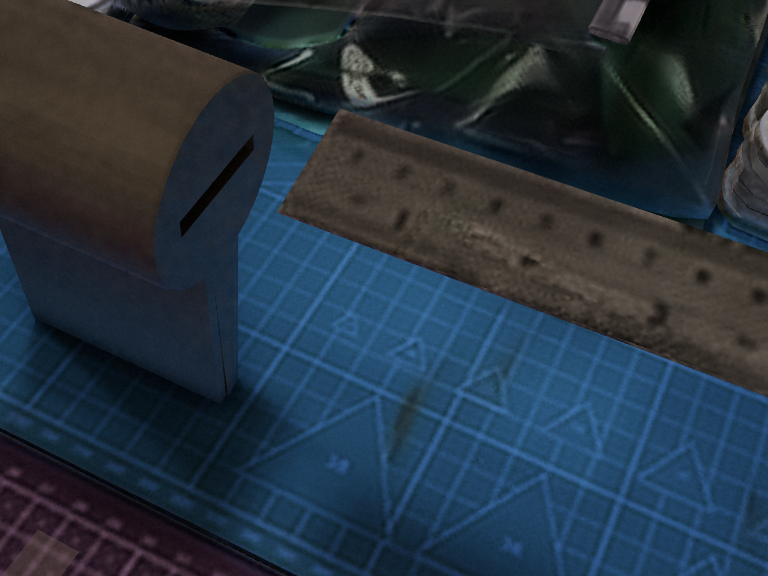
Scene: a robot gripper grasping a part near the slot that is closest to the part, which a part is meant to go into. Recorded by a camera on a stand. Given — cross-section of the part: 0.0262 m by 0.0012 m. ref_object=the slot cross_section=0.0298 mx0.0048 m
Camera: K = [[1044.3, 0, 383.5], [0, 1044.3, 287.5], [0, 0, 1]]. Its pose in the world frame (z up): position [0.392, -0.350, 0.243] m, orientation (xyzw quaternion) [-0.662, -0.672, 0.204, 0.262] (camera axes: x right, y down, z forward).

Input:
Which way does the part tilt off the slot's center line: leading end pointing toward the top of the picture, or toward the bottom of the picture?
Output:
down

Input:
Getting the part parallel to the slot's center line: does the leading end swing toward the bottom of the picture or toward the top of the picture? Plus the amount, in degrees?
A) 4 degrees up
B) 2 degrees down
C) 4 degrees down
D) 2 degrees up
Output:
D

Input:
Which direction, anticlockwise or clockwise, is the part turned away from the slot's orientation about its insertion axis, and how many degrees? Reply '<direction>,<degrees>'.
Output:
anticlockwise,14

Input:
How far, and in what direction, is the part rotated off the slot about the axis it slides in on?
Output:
14 degrees counterclockwise

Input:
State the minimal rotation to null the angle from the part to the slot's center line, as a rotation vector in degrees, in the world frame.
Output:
[-4, 2, 2]

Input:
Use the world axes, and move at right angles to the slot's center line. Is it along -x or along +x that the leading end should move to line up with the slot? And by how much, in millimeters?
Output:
+x, 2.1 mm

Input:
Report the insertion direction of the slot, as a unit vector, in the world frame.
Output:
[-0.44, -0.90, 0.00]

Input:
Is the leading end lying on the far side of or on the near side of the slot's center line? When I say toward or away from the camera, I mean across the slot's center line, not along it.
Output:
near side

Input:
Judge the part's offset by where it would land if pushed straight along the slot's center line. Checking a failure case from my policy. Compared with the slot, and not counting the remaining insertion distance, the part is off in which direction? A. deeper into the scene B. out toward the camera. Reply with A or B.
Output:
B

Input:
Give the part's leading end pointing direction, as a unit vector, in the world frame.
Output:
[-0.46, -0.88, -0.09]

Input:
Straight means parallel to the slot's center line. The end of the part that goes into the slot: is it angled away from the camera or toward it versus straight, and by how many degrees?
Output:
Away from the camera, 5°

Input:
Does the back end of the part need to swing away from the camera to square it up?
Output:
Yes

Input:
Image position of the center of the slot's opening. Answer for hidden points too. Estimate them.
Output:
x=218, y=184

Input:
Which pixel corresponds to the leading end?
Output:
x=310, y=159

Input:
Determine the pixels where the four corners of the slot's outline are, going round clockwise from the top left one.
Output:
x=253, y=133, x=253, y=149, x=181, y=237, x=179, y=222

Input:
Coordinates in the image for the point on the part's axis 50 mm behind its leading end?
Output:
x=546, y=243

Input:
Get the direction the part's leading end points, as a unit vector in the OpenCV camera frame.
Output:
[-0.89, -0.34, 0.29]

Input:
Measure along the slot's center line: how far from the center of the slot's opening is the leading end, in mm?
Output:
20.2 mm

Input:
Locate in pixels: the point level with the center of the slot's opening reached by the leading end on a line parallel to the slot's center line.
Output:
x=221, y=124
